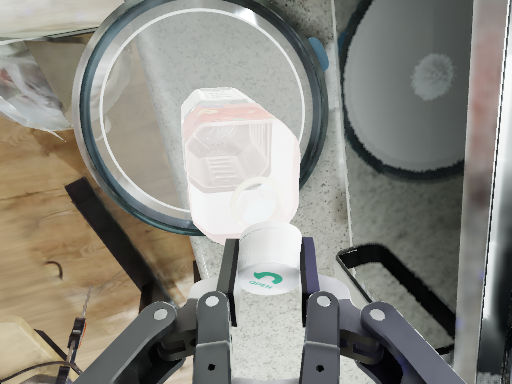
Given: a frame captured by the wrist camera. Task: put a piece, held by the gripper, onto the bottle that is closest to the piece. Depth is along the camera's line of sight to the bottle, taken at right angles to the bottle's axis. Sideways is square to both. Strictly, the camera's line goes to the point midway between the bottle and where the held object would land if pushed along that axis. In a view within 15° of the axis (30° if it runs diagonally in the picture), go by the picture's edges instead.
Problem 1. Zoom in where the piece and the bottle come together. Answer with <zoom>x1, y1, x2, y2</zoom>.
<zoom>220, 190, 340, 310</zoom>
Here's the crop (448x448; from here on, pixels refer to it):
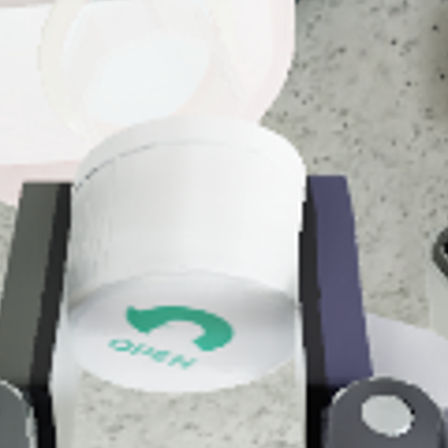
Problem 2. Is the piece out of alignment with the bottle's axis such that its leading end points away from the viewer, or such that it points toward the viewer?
toward
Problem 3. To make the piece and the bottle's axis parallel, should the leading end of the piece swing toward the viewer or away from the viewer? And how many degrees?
away, 20°
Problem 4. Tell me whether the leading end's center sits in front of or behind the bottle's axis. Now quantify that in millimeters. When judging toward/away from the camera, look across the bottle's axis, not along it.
behind, 2.8 mm
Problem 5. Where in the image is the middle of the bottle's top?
(162, 110)
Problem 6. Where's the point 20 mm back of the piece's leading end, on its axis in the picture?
(188, 317)
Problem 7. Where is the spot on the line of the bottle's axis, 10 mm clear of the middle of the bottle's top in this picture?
(178, 141)
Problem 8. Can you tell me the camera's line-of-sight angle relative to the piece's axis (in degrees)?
54°
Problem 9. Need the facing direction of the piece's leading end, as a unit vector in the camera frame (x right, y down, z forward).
[0.03, -0.73, 0.68]
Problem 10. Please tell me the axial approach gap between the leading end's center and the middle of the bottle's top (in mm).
16.7 mm
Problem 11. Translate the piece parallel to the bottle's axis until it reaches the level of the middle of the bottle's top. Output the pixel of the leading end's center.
(163, 129)
